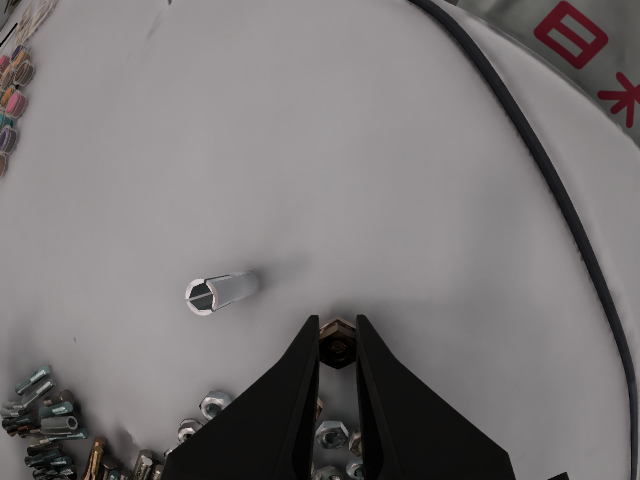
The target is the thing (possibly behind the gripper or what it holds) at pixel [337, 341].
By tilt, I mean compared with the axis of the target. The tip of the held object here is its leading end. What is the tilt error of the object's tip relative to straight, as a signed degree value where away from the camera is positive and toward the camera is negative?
-7°
